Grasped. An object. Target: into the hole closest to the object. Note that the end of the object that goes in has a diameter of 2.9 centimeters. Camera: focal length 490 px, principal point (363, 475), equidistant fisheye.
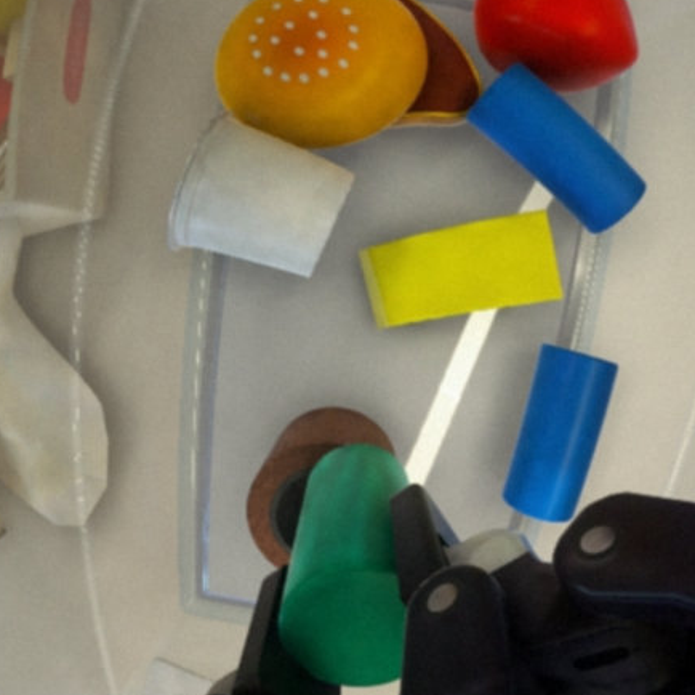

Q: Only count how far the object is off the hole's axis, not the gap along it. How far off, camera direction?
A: 13.0 mm too close to the camera.
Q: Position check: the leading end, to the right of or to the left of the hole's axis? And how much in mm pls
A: right, 8.8 mm
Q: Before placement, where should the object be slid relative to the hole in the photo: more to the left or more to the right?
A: It should be slid more to the left.
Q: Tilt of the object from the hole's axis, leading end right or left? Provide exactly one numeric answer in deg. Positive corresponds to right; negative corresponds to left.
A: -1
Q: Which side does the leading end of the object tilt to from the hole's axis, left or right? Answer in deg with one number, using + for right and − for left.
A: -1
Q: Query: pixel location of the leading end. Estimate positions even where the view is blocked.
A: (358, 491)
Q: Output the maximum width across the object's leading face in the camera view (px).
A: 103 px
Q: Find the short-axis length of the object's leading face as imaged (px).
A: 92 px
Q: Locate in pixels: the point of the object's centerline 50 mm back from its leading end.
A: (358, 597)
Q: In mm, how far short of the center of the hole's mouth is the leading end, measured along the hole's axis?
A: 6.7 mm
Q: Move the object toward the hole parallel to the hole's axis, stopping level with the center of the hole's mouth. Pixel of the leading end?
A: (358, 482)
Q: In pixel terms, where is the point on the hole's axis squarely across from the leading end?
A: (323, 528)
